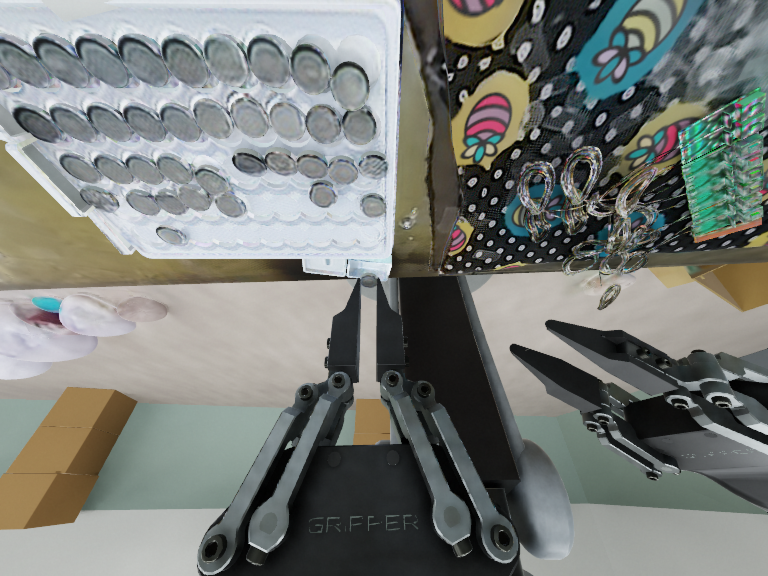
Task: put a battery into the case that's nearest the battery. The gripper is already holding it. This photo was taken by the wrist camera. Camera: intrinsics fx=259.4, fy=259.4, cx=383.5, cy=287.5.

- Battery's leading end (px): (368, 278)
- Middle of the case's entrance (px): (368, 270)
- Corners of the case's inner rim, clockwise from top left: (350, 260), (390, 265), (385, 280), (348, 276)
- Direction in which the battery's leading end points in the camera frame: [-0.02, -0.76, 0.65]
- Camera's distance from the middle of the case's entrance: 16.7 cm
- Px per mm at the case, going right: 1.6
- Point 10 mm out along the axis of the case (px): (368, 282)
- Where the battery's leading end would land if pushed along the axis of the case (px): (369, 266)
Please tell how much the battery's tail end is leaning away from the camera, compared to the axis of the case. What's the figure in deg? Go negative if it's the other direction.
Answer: -3
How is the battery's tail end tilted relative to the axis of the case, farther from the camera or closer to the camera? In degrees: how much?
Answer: 3° closer
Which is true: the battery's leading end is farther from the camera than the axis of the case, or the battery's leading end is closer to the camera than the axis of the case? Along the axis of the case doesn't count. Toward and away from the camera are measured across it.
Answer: Closer
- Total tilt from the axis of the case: 3°
